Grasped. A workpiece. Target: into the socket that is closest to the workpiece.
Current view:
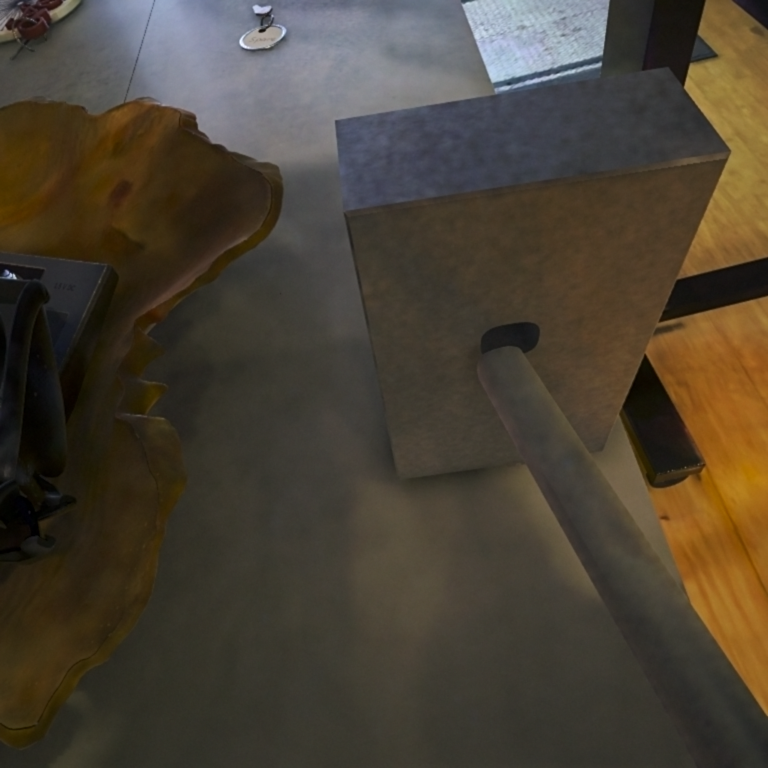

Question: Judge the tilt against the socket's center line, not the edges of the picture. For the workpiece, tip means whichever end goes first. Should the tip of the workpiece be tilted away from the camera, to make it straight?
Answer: No

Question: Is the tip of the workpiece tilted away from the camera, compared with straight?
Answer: Yes

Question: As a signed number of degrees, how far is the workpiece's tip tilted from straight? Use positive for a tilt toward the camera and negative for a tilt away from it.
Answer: -13°

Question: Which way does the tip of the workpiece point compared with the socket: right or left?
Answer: Left

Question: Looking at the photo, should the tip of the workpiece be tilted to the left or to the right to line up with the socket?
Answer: To the right.

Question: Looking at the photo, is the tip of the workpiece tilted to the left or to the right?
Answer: To the left.

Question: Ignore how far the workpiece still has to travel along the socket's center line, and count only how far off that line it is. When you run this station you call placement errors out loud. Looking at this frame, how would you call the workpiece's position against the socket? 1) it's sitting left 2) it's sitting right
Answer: 1

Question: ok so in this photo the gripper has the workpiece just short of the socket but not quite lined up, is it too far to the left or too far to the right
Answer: too far to the left
